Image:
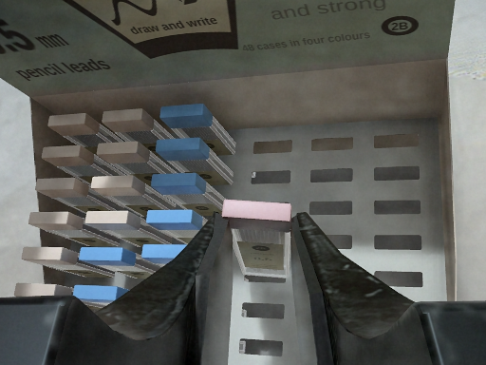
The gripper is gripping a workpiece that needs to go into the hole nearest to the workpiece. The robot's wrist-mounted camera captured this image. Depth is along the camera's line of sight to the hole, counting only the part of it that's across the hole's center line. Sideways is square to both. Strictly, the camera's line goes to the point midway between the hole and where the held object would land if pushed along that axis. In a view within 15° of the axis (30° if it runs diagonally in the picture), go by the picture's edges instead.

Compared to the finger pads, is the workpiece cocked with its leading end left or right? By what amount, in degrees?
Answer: 2° right
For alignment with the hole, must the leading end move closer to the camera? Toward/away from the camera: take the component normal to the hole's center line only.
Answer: no
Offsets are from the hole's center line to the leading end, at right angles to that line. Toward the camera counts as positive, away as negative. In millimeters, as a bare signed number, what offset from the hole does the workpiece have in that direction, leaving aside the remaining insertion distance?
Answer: 2.3
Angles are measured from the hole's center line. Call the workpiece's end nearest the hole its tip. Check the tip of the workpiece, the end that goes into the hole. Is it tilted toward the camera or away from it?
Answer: Away from it
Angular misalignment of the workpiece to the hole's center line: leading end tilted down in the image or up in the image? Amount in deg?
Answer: 9° down
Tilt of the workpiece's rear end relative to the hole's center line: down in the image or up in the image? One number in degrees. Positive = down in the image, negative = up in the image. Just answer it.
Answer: -9
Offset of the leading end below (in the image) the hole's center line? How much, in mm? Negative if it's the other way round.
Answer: -2.0
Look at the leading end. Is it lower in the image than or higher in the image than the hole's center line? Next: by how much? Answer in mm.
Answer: 2.0 mm higher
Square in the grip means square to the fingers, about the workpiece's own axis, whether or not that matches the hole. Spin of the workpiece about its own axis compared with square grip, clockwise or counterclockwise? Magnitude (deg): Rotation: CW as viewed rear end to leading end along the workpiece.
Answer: 6° clockwise
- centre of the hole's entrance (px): [264, 275]
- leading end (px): [266, 270]
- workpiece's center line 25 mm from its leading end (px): [263, 254]
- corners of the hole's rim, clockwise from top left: [244, 267], [286, 268], [285, 283], [243, 282]
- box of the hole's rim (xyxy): [243, 267, 286, 283]
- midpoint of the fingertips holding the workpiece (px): [257, 210]
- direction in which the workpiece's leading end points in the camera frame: [0.07, 0.37, 0.93]
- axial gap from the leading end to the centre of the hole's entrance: 9.4 mm
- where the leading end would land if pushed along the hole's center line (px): [272, 273]
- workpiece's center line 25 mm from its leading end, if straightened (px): [247, 258]
